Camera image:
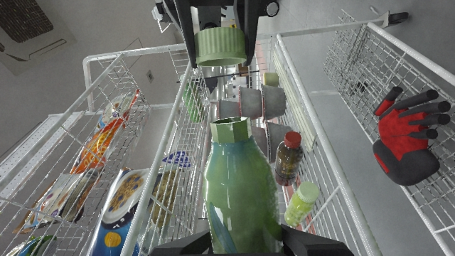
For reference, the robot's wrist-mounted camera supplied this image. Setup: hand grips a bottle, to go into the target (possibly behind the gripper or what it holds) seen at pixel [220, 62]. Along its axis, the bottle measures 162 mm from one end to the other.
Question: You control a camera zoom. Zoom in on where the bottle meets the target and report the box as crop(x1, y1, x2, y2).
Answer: crop(90, 0, 330, 240)
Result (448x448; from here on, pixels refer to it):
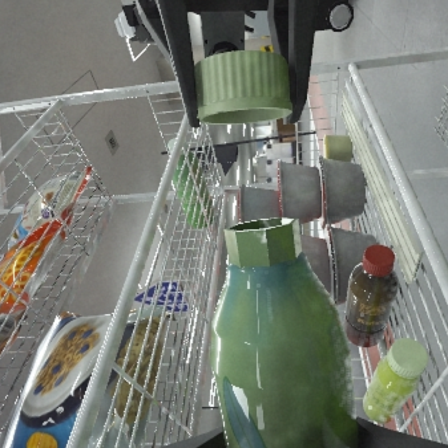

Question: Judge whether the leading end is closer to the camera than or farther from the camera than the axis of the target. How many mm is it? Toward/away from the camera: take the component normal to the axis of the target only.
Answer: Hard to tell from this view: somewhere between 3.0 mm closer and 9.0 mm farther. I'd look again from closer, or from another side.

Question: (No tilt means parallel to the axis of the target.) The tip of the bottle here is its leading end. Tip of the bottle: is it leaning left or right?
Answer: Left.

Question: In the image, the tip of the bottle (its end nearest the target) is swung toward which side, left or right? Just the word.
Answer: left

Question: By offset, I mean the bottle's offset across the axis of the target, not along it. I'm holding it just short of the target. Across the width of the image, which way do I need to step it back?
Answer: To the left.

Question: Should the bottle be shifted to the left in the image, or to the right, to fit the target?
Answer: It should be shifted to the left.

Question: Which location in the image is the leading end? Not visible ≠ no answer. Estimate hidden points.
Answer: [261, 223]

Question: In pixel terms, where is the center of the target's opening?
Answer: [244, 116]

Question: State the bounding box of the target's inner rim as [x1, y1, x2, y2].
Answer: [202, 107, 286, 123]

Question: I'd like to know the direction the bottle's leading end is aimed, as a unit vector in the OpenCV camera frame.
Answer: [-0.14, -0.97, -0.18]

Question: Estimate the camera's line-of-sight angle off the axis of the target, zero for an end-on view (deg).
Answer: 81 degrees

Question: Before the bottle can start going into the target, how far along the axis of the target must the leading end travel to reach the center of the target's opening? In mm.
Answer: 36.9 mm

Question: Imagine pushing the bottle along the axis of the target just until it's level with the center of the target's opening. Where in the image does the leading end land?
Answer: [251, 116]
